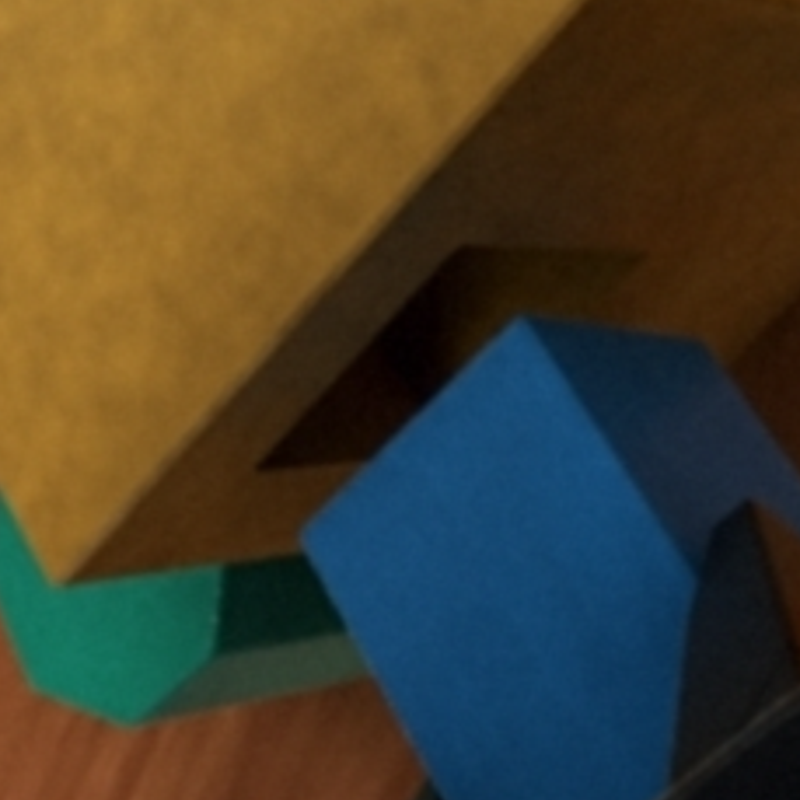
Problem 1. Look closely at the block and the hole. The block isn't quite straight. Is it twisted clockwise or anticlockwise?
clockwise
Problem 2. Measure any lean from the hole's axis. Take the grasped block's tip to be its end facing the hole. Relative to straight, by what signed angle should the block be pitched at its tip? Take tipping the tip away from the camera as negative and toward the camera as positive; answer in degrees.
+2.9°
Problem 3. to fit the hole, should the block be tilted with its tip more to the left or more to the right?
left
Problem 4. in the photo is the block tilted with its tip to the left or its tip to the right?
right
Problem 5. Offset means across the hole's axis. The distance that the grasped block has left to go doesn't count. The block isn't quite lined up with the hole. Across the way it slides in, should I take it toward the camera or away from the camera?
away
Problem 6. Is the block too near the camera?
Yes
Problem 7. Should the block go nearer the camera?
No
